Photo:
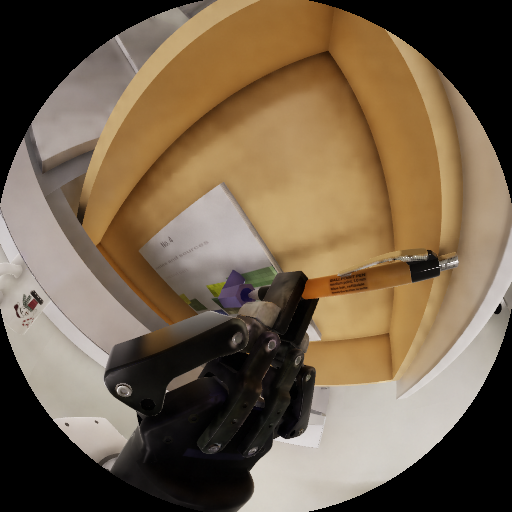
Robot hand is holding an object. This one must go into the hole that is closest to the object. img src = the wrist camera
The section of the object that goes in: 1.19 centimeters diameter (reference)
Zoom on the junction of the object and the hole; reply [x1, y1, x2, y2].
[210, 250, 310, 350]
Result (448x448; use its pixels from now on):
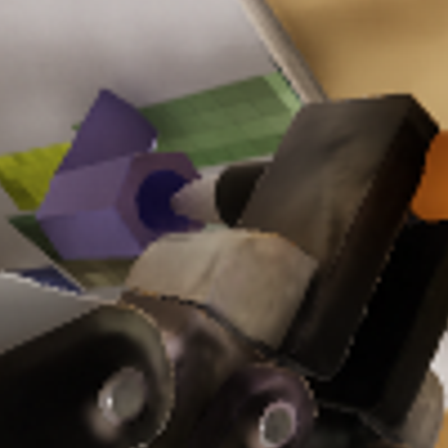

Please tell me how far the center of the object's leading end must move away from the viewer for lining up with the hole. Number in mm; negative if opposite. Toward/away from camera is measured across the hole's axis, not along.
+2.8

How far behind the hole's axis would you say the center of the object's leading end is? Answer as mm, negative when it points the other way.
-2.8

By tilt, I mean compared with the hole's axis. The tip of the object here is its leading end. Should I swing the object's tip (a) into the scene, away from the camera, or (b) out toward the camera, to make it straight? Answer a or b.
a

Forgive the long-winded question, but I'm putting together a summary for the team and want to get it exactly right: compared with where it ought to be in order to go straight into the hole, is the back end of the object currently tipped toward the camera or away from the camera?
Away
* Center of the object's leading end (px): [177, 203]
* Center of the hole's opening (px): [166, 202]
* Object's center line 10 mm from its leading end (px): [213, 200]
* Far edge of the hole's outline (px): [194, 198]
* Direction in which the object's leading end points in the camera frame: [-0.64, 0.22, 0.74]
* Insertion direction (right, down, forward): [-0.53, 0.26, 0.81]
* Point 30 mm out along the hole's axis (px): [257, 188]
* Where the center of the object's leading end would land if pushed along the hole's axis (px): [153, 206]
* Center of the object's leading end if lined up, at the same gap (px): [190, 198]
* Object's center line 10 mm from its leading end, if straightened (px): [207, 198]
